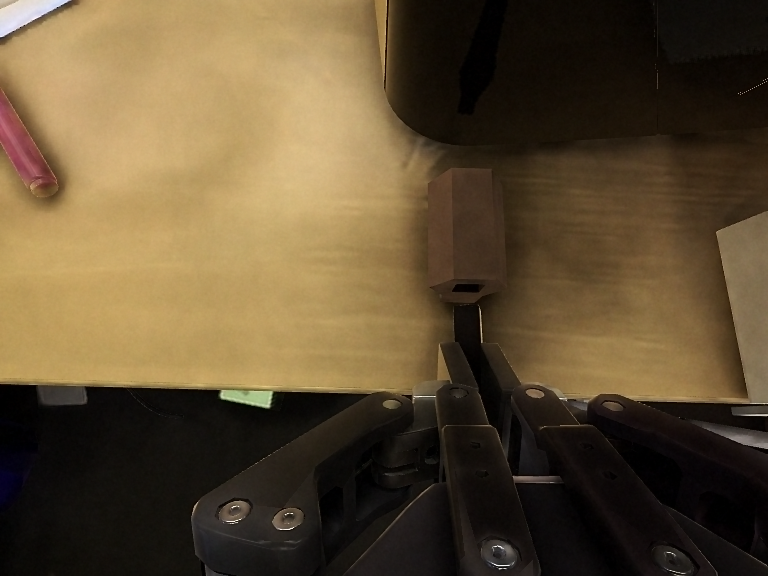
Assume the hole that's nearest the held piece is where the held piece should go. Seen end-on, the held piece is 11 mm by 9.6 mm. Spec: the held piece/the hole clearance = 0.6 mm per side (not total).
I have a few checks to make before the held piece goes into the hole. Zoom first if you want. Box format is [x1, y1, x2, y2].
[410, 260, 540, 390]
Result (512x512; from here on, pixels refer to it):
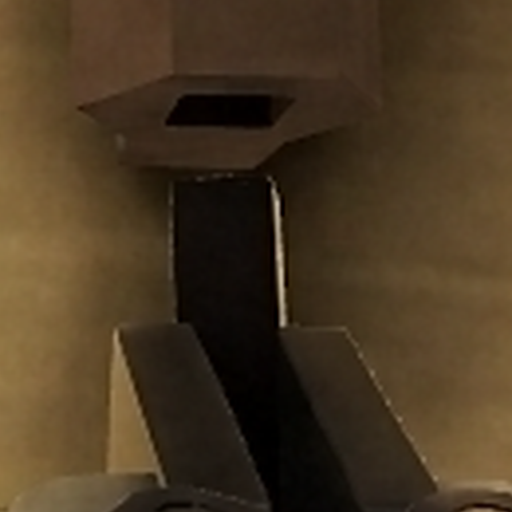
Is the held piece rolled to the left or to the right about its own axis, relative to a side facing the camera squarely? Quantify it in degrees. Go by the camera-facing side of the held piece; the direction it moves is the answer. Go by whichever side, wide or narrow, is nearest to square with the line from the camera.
left, 5 degrees
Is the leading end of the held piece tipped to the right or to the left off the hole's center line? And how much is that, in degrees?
left, 1 degree
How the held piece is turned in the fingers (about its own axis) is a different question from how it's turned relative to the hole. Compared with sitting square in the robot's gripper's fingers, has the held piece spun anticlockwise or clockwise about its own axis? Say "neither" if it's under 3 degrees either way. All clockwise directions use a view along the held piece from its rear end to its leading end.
anticlockwise
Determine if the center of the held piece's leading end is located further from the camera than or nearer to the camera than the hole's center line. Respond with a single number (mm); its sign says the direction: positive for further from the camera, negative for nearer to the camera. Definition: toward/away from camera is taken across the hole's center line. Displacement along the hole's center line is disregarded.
-0.1
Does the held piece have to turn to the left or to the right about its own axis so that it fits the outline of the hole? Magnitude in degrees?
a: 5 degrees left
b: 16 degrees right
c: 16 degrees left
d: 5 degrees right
b
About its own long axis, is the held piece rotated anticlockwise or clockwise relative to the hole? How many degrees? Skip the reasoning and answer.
anticlockwise, 16 degrees
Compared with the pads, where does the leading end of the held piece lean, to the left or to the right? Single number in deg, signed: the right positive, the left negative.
-1
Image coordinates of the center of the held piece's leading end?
(224, 185)
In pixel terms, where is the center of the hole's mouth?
(228, 111)
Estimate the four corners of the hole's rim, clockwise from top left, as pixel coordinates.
(182, 94), (298, 96), (270, 128), (162, 126)
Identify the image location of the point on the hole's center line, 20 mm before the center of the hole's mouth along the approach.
(233, 317)
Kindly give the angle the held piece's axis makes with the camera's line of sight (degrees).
78 degrees
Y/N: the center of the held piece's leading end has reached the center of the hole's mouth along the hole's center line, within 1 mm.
no
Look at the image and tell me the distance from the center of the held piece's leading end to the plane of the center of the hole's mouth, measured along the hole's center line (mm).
7.3 mm
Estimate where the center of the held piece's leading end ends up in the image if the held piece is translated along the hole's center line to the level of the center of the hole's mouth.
(222, 111)
